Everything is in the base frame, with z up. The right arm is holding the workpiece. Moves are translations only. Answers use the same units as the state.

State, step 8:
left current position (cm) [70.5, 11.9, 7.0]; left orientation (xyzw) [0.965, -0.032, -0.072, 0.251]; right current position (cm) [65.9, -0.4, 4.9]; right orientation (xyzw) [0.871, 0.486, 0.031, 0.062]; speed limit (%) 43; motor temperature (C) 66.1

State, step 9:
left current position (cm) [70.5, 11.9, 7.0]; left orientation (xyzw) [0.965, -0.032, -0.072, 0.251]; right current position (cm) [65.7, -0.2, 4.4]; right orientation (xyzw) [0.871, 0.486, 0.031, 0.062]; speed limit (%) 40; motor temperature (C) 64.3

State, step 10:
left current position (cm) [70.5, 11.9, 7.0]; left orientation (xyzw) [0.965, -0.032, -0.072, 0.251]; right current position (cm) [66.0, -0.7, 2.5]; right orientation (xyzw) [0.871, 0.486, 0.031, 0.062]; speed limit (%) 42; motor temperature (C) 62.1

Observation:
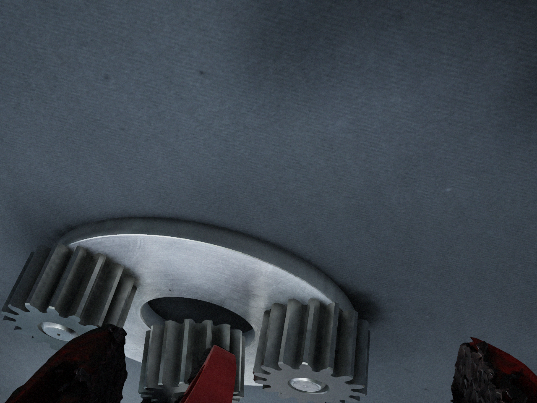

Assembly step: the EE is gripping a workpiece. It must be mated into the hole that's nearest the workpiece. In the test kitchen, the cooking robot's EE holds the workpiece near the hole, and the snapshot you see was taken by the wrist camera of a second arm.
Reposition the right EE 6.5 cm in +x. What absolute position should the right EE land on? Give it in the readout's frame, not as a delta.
[72.5, -0.7, 2.5]
